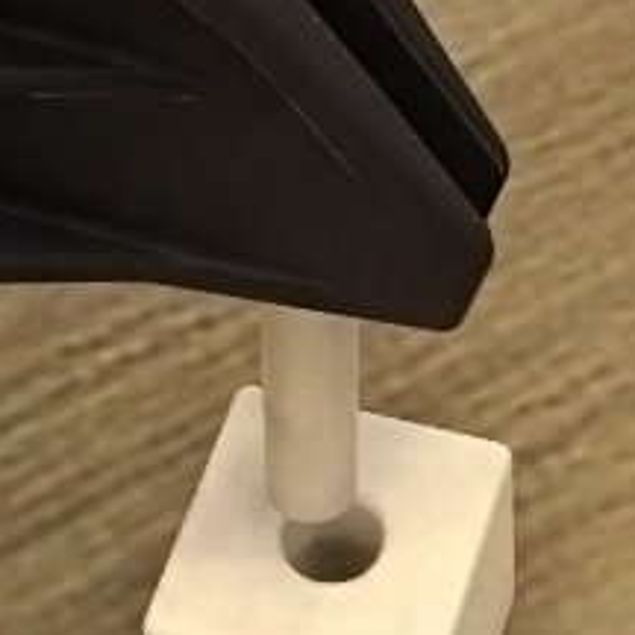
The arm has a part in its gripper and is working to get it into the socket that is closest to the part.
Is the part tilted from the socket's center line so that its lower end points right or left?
left
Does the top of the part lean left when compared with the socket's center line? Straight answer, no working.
no
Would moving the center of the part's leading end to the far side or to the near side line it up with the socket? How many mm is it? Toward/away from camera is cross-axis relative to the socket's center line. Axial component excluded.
near side, 3.8 mm
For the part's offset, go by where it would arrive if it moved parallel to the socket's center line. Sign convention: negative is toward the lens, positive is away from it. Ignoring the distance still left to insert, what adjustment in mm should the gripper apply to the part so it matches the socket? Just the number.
-3.8
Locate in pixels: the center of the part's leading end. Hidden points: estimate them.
[311, 488]
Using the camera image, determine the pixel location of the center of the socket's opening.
[331, 535]
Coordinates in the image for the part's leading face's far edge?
[307, 452]
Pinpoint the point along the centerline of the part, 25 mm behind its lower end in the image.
[309, 319]
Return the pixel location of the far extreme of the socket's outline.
[327, 490]
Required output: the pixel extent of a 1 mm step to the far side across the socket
8.8
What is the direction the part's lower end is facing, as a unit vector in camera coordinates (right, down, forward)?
[-0.03, 0.58, 0.82]
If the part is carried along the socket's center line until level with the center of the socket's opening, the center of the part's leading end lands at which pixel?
[312, 503]
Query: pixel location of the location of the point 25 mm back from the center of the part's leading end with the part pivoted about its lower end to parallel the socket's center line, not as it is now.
[296, 339]
